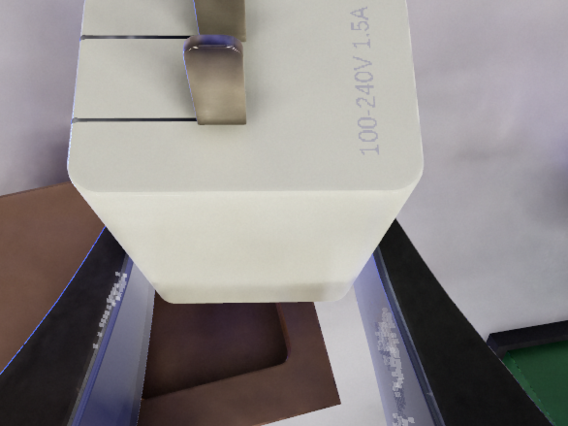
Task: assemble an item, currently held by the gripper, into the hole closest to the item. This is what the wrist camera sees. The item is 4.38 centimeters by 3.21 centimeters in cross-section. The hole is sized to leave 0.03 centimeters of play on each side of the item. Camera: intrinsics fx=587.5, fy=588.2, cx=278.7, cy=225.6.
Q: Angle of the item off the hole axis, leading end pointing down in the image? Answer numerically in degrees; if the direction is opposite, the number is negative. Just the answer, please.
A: 2

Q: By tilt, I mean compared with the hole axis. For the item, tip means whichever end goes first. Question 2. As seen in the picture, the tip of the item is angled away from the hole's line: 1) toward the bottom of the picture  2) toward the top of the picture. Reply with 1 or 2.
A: 1
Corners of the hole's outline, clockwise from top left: (104,280), (265,243), (295,360), (126,404)

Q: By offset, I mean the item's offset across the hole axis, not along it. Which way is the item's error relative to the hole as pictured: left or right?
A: Right

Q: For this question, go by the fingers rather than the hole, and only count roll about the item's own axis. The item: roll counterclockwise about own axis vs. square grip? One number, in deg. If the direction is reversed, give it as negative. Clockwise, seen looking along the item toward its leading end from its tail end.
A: 0
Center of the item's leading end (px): (253,235)
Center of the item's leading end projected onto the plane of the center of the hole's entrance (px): (252,260)
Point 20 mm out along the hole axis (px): (192,308)
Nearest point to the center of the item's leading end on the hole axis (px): (189,304)
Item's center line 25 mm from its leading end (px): (251,195)
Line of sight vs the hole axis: 9°

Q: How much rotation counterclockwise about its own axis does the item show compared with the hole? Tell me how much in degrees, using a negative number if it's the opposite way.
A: -13

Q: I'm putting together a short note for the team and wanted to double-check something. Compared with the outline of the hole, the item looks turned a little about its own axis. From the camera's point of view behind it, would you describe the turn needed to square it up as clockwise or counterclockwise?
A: Counterclockwise
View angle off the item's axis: 18°
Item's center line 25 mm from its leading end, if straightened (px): (254,199)
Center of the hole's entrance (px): (199,320)
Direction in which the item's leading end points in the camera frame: [-0.03, 0.32, 0.95]

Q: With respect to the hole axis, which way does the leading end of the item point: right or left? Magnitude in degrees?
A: 1° right

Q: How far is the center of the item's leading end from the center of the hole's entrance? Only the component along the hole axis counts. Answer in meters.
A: Can't tell exactly when looking along the axis: probably 0.017 to 0.034 m. A side view would help.

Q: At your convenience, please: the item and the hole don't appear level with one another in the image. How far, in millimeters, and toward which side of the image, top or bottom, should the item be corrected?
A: Toward the bottom, 16 mm

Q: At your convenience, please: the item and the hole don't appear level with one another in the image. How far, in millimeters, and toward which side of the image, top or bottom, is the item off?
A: Toward the top, 16 mm
